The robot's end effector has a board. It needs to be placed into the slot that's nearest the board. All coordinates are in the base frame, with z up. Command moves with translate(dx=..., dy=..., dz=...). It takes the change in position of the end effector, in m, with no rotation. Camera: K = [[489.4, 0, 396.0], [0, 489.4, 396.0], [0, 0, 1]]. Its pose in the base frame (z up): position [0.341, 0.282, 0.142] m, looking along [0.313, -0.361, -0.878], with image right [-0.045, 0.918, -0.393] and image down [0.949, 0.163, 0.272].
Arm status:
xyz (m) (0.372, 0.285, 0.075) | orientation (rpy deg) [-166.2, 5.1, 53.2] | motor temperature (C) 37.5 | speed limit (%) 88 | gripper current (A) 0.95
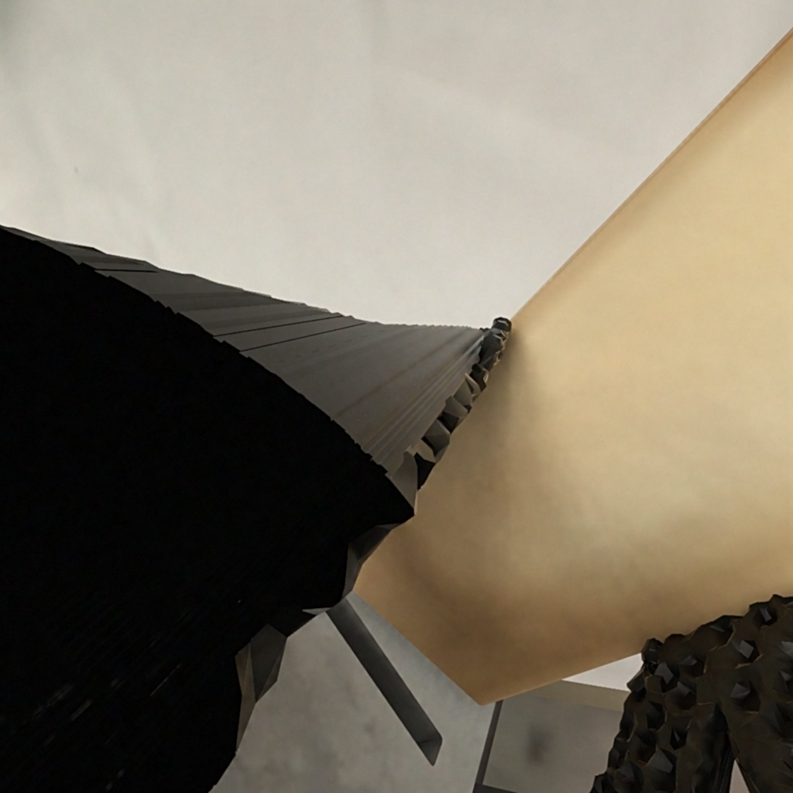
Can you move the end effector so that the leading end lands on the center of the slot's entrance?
translate(dx=0.010, dy=-0.004, dz=0.002)
